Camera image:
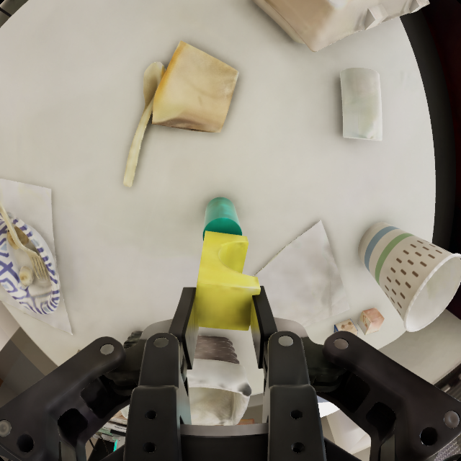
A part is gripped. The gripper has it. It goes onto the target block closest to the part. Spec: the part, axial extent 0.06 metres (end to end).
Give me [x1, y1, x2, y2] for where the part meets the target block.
[160, 200, 290, 330]
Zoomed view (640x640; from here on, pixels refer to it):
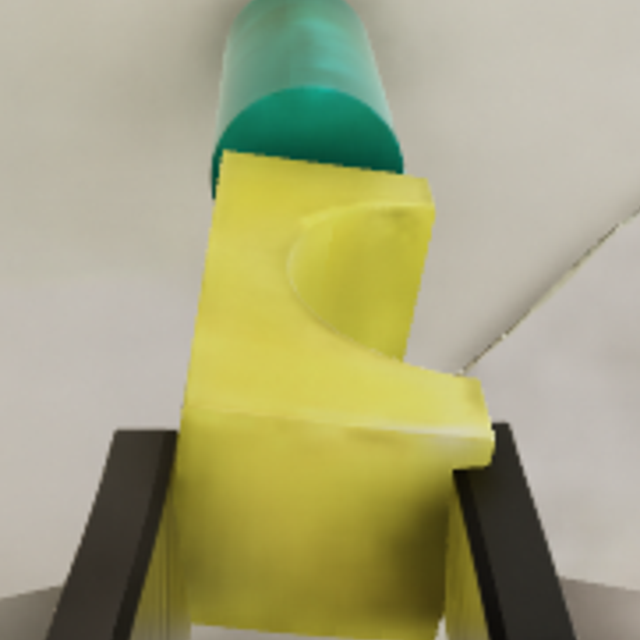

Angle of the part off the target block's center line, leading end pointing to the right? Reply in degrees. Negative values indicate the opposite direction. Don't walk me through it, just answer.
1

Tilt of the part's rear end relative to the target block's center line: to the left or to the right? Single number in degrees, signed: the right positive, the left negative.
-1

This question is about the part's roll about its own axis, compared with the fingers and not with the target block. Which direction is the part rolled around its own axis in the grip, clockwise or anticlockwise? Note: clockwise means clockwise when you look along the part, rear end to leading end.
clockwise

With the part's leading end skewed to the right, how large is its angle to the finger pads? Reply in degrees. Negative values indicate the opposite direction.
-1

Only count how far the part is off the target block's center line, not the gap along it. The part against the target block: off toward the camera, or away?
away

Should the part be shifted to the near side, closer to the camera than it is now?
Yes
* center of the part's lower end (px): [311, 254]
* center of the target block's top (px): [307, 181]
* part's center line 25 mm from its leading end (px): [313, 348]
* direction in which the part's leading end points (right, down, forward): [-0.04, -0.38, 0.92]
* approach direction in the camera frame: [-0.06, -0.38, 0.92]
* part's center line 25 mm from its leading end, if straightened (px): [317, 348]
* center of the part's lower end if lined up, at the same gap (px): [308, 189]
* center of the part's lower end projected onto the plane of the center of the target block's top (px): [310, 245]
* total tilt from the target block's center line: 1°
